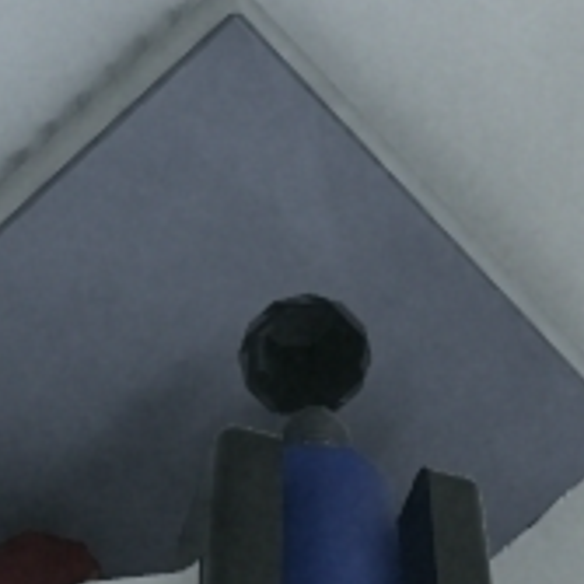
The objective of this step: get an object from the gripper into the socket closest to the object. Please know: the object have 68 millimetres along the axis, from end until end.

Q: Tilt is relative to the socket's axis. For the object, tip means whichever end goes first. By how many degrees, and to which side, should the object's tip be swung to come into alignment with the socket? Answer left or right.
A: 4 degrees, left

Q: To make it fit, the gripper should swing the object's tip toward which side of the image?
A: Left

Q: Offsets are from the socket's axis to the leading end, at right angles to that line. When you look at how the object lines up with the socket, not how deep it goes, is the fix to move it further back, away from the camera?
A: No

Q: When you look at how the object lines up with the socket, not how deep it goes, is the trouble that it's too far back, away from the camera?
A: Yes

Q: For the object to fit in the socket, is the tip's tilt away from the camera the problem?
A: No

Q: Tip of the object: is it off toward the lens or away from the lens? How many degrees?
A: Toward the lens, 11°
